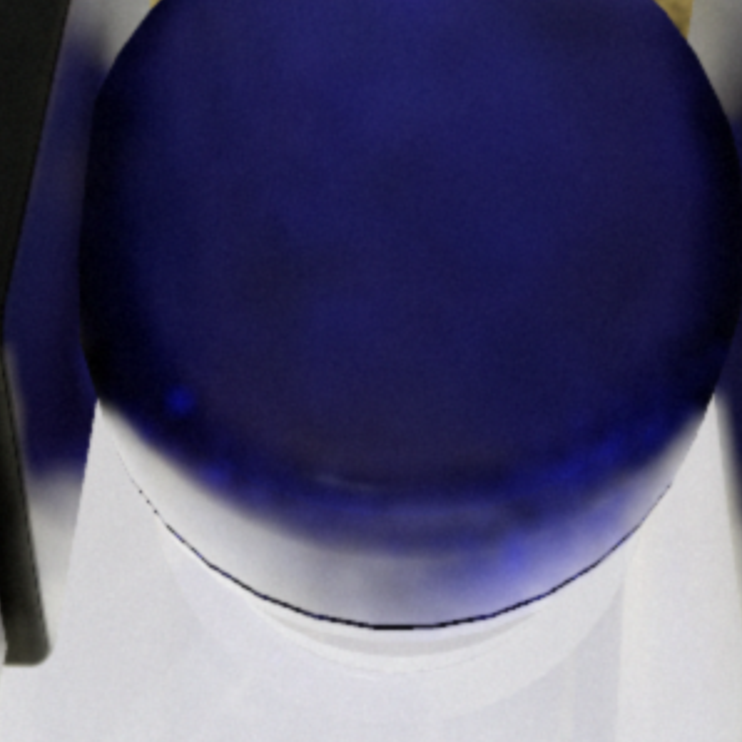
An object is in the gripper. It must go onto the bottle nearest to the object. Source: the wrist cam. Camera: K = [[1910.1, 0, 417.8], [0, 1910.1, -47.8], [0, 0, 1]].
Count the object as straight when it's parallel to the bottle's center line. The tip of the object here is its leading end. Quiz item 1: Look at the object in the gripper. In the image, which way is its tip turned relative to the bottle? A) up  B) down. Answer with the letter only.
B

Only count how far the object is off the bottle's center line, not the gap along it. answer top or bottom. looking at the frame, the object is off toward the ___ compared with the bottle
top

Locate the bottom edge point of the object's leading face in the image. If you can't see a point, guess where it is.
(403,644)

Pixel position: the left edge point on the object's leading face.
(100,326)

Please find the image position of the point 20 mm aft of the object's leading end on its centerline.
(407,173)

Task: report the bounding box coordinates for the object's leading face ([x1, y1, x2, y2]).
[103, 57, 704, 643]

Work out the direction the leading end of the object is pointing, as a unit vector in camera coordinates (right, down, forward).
[-0.01, 0.49, 0.87]

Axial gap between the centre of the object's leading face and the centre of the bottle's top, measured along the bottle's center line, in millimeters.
Unclear from nearly end-on: roughly 5 to 17 mm. A look from the side would settle it.

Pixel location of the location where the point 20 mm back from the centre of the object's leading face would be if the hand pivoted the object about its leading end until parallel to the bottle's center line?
(407,235)

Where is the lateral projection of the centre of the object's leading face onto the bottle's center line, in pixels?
(402,376)

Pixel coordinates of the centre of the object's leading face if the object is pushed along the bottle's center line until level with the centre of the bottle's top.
(402,356)
